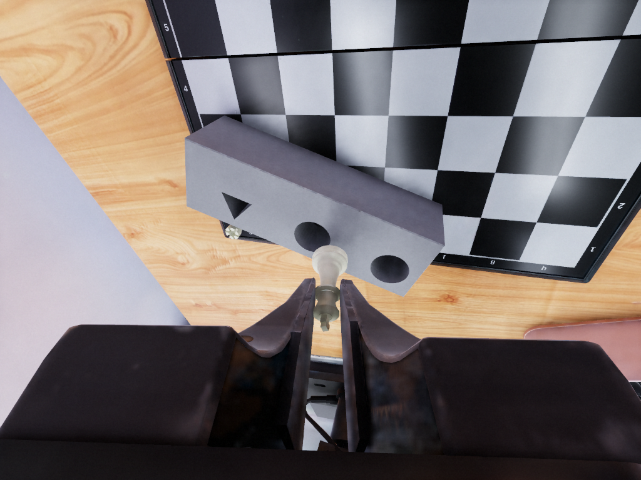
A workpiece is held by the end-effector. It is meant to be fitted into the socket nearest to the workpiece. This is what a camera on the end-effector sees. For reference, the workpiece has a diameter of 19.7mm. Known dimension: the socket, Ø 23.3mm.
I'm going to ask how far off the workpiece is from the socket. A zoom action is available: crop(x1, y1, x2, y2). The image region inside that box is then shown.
crop(240, 200, 410, 370)
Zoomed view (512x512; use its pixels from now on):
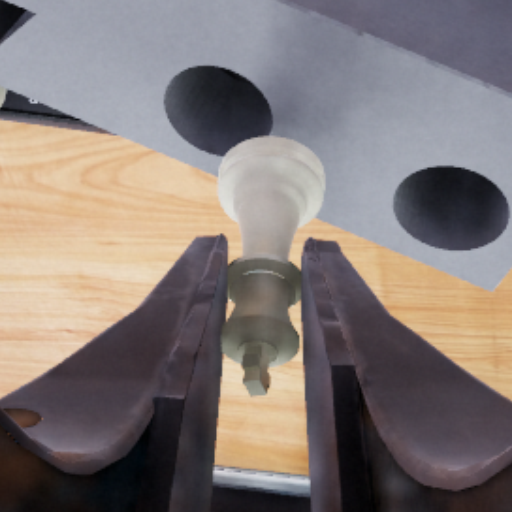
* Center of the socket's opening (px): (217, 112)
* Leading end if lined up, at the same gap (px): (190, 167)
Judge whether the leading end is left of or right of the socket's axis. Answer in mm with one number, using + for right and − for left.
15
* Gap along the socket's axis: 17 mm
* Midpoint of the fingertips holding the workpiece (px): (263, 231)
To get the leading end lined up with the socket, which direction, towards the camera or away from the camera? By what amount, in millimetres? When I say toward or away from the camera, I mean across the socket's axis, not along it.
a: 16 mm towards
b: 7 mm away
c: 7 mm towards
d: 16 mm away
b
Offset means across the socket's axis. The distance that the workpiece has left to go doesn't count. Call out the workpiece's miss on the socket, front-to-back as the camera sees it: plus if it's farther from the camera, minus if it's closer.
-7 mm
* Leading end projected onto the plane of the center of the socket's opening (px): (293, 118)
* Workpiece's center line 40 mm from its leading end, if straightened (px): (207, 346)
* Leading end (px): (271, 175)
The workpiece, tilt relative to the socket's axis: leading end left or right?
Left
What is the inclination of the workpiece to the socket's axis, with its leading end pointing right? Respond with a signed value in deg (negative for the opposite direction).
-11
